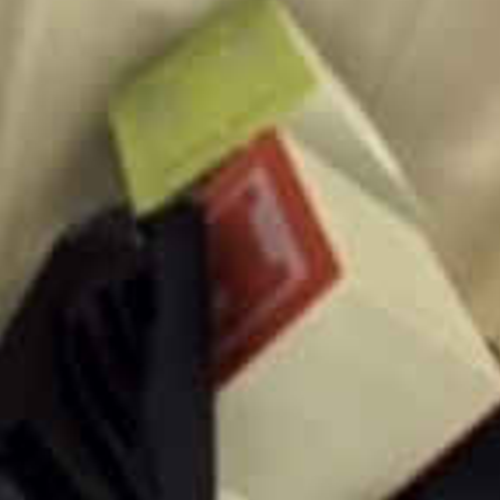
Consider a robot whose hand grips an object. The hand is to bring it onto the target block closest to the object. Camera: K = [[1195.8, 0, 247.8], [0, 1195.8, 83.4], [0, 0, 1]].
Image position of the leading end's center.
(274, 258)
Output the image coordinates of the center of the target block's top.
(290, 220)
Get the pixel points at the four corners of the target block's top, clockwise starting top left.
(136, 217), (321, 84), (433, 223), (264, 340)
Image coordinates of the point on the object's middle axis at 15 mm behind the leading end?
(305, 336)
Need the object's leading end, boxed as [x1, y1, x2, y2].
[113, 121, 427, 376]
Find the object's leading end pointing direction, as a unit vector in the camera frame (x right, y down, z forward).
[-0.22, -0.49, 0.84]
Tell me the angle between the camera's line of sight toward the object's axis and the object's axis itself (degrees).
41
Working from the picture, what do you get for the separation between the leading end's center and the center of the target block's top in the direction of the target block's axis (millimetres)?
6.0
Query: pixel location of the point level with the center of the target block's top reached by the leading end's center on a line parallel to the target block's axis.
(262, 229)
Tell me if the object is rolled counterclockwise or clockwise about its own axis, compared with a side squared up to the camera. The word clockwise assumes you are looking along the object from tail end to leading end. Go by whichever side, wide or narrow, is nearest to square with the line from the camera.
Counterclockwise
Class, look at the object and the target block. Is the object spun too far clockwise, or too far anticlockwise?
anticlockwise
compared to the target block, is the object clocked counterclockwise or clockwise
counterclockwise
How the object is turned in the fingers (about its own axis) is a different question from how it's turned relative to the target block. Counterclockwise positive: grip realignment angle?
+8°
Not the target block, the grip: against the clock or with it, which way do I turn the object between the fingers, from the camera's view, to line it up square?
against
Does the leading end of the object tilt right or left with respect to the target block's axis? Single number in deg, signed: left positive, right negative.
-1
